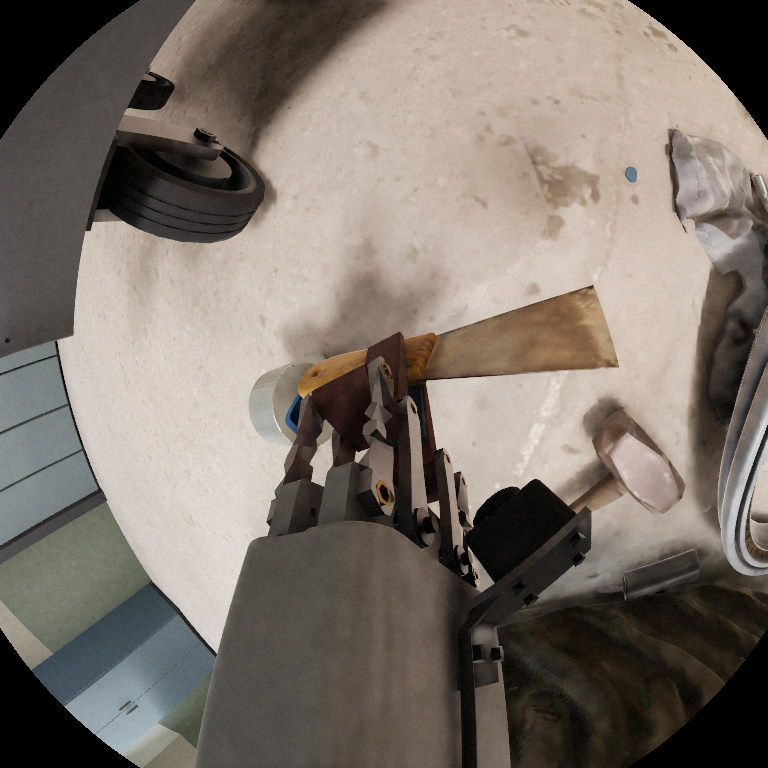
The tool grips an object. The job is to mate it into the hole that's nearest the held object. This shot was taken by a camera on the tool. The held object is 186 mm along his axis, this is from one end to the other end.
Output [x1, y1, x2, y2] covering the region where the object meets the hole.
[210, 210, 490, 490]
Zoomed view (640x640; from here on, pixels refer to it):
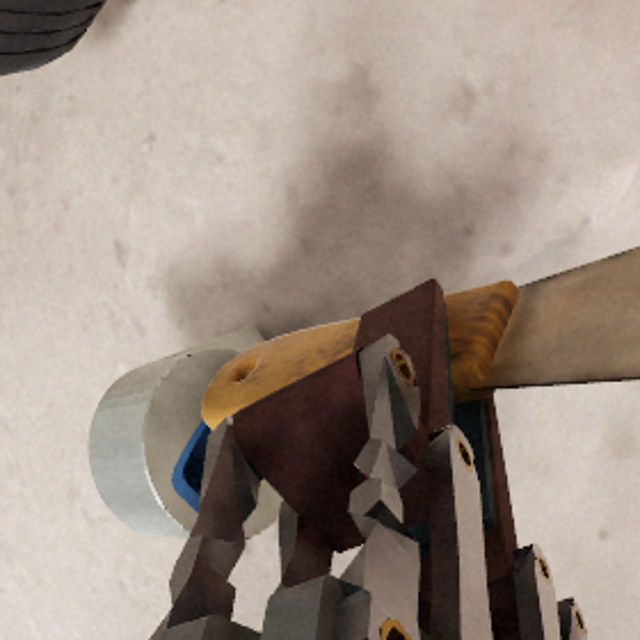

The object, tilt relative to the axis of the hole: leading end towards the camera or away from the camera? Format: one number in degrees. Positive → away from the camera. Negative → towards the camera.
-3

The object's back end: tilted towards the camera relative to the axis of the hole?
no

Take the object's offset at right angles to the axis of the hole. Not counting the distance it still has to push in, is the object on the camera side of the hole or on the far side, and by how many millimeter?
On the camera side, 3.7 mm.

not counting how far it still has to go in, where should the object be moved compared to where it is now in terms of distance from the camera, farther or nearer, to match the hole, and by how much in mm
farther, 3.7 mm

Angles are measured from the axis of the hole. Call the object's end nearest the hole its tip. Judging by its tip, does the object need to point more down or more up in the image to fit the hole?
up

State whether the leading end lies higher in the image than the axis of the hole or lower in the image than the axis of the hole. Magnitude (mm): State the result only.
14.6 mm higher

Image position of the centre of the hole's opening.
(228, 444)

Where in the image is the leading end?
(226, 398)

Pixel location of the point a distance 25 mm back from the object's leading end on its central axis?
(279, 385)

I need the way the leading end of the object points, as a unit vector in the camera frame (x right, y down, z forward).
[-0.78, 0.15, 0.61]

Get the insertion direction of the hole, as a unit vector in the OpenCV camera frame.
[-0.76, 0.10, 0.65]

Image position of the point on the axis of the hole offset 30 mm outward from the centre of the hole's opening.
(288, 439)

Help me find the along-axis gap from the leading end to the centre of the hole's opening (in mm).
6.9

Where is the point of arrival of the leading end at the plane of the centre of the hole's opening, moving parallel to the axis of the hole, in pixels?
(213, 400)

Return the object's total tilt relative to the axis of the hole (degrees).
4
